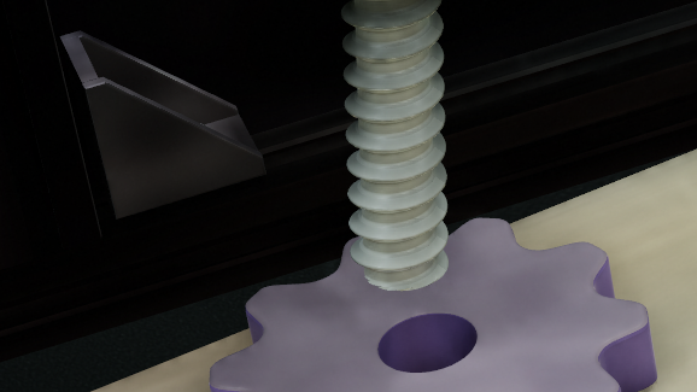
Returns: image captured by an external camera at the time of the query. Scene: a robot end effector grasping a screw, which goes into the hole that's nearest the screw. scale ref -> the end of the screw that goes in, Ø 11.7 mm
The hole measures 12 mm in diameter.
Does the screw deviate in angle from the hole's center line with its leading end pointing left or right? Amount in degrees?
Left, 8.1°

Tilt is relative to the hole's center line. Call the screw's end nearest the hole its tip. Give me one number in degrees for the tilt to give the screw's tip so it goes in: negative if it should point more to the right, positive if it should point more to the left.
-8.1°

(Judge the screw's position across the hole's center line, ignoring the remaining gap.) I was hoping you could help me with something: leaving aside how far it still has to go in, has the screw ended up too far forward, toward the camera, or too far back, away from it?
back

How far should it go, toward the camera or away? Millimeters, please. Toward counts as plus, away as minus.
+1 mm

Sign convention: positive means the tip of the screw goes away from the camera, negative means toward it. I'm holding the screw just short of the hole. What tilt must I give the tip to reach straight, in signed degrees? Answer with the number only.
2.5
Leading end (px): (404, 269)
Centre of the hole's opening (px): (427, 341)
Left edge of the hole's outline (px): (377, 351)
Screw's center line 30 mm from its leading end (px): (397, 47)
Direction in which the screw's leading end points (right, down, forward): [0.01, 0.87, 0.49]
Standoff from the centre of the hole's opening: 10 mm
